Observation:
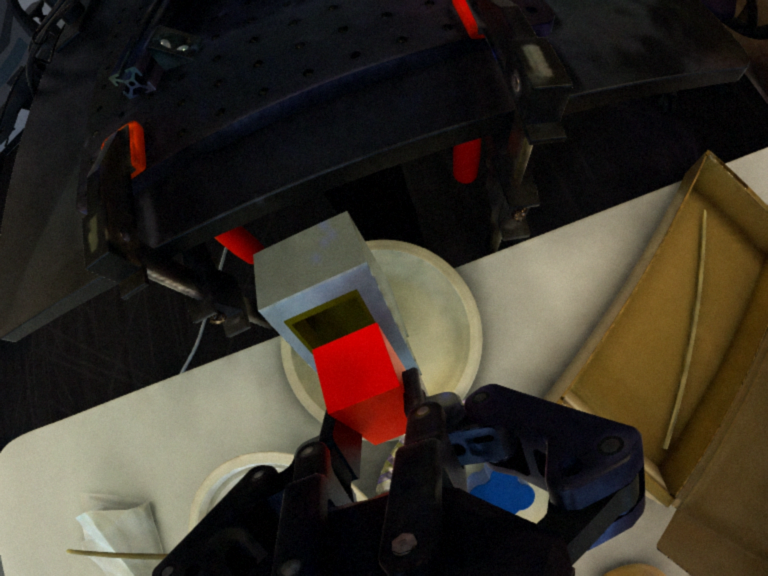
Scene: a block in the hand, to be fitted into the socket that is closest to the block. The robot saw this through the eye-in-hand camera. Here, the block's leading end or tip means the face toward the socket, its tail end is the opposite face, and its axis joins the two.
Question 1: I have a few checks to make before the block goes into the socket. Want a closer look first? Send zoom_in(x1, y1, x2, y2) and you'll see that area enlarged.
zoom_in(240, 250, 490, 500)
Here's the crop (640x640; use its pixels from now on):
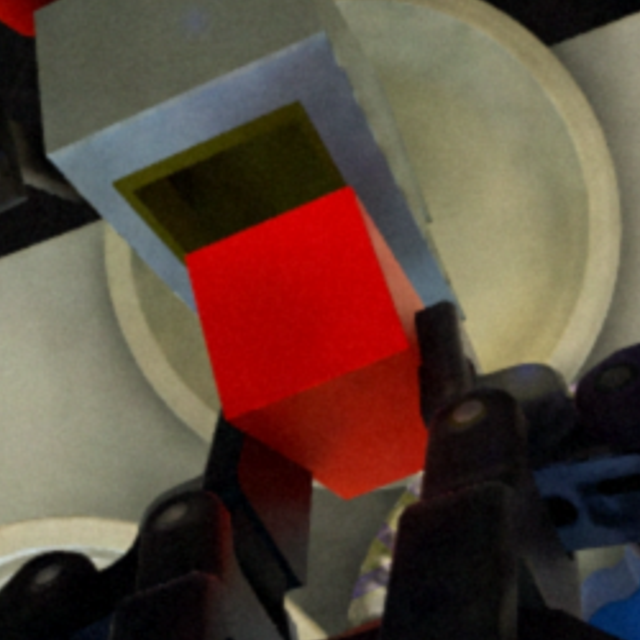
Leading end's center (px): [324, 292]
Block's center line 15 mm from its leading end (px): [348, 364]
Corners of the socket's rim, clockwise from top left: [131, 190], [295, 118], [392, 283], [262, 337]
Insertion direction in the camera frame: [-0.29, -0.70, 0.65]
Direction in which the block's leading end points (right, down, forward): [-0.30, -0.74, 0.61]
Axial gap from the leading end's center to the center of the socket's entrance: 15 mm
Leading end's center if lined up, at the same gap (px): [295, 308]
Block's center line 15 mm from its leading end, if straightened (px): [347, 362]
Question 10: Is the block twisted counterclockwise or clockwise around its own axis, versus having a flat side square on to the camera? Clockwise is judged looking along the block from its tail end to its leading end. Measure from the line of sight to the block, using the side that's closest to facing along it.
Counterclockwise
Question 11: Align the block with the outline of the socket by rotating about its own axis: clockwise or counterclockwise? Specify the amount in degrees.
Clockwise, 0.6°
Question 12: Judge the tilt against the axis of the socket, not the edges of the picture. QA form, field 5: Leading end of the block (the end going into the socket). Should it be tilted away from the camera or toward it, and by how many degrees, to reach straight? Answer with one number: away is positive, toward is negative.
3.5°
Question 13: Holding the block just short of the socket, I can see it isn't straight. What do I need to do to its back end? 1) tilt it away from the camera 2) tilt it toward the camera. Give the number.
2
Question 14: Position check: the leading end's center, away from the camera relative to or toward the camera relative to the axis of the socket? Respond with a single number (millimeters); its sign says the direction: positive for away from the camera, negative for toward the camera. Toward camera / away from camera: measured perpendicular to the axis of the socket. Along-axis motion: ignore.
-2
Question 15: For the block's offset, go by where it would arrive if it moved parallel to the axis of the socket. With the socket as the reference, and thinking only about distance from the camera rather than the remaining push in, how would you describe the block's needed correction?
Further from the camera
